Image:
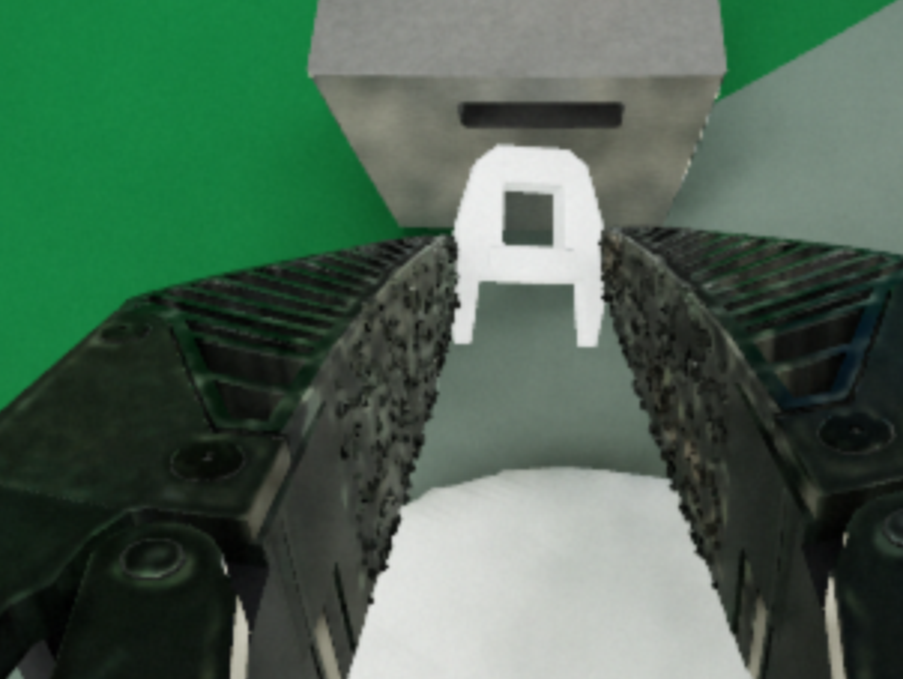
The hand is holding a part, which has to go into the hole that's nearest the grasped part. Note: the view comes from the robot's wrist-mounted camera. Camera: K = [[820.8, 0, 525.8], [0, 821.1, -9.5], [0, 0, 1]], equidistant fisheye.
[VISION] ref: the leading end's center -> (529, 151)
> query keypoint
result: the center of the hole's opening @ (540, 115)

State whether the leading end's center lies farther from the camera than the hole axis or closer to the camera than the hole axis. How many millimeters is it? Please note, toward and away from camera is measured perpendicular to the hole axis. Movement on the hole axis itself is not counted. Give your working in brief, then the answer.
Leading end at (529, 151), hole at (540, 115)
Gap along the axis ≈ 4.5 mm
Pushed straight in, it lands at (530, 125)
Its miss has a component of 9.7 px farther from the camera
Scale that way ≈ 2.58 px/mm
Offset = 9.7 / 2.58 = 3.8 mm
Final answer: 3.8 mm farther
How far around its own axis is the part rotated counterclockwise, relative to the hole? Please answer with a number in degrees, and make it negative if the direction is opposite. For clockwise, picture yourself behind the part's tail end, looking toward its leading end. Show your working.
Across its leading end, its midline runs from (483, 148) to (575, 154)
Matched to the hole, that would run from (482, 151) to (576, 151)
So it's rolled about 15° clockwise
Final answer: -15
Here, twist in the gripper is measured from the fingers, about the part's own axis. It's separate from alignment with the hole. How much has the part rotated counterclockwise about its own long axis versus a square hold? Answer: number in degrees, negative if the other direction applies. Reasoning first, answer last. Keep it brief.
Across its leading end, its midline runs from (483, 148) to (575, 154)
Square in the fingers, that would run from (482, 151) to (576, 151)
So it's rolled about 14° clockwise
Final answer: -14
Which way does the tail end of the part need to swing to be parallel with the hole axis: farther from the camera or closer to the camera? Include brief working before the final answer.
Leading end at (529, 151)
20 mm back along its center line: (528, 279)
If it were straight, that would be at (527, 277)
The difference has a component of 3.7 px farther from the camera
At about 1.46 px/mm, that's 3.7 / 1.46 = 2.5 mm
Its tail end leans asin(2.5 / 20) = 7° that way, so its leading end points closer to the camera
Final answer: Closer
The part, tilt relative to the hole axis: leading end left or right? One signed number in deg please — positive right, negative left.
0
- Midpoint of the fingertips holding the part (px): (530, 276)
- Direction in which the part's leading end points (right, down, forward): [0.01, -0.90, 0.43]
